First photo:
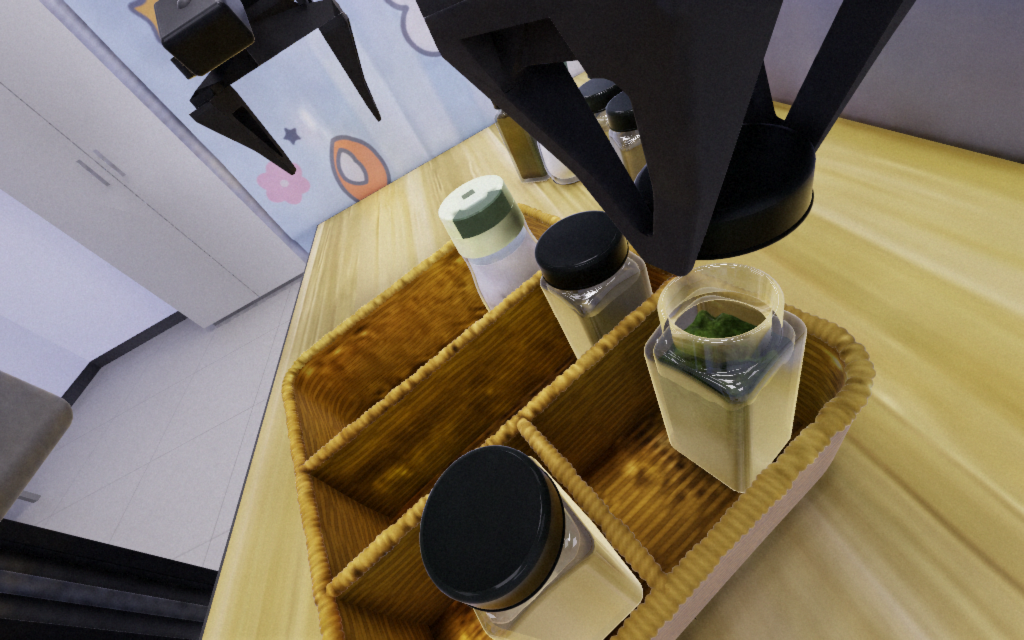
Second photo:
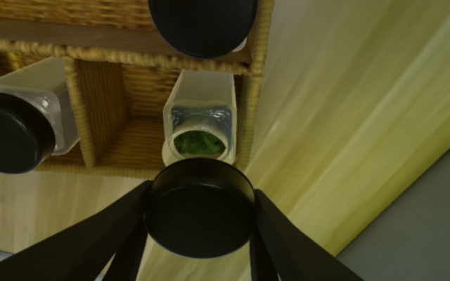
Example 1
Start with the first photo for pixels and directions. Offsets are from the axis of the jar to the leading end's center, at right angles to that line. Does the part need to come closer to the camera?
Yes.
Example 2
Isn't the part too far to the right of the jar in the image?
Yes
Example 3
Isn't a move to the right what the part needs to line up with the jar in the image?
No
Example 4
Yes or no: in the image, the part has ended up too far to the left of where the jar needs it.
No
